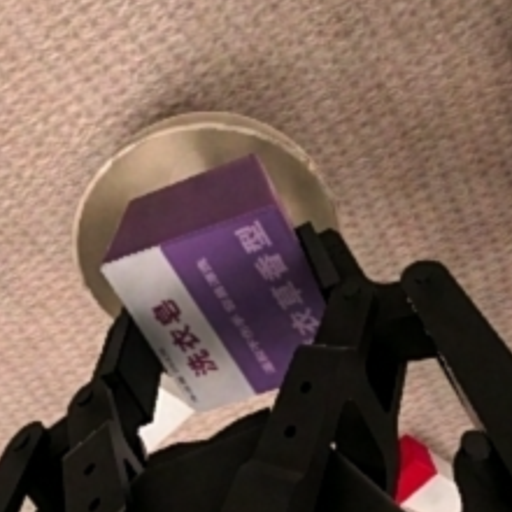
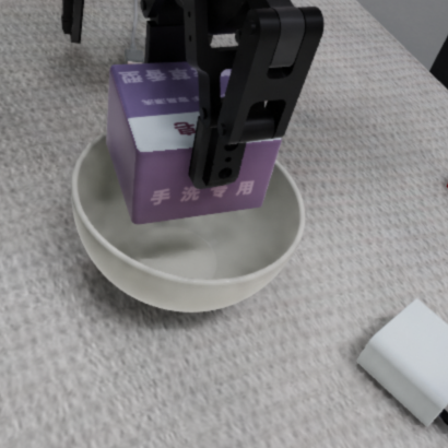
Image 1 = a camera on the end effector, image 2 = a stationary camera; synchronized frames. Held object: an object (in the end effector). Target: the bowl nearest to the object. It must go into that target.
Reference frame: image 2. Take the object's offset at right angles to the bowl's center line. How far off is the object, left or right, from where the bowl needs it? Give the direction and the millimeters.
7 mm left
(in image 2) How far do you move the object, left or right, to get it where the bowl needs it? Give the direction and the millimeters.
7 mm right
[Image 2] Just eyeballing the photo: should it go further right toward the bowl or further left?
It should go further right.
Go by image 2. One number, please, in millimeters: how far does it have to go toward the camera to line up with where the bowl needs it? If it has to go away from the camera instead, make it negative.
+7 mm
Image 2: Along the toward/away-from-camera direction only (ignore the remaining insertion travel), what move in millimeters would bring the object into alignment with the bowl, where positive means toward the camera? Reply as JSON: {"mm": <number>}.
{"mm": 7}
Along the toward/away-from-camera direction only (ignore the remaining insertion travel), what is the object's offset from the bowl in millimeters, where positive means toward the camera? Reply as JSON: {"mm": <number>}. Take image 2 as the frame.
{"mm": -7}
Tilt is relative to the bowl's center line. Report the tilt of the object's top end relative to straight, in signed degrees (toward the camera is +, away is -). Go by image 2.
+2°
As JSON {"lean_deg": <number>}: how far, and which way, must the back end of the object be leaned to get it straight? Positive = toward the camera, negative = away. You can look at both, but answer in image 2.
{"lean_deg": -2}
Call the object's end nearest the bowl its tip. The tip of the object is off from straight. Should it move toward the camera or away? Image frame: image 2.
toward
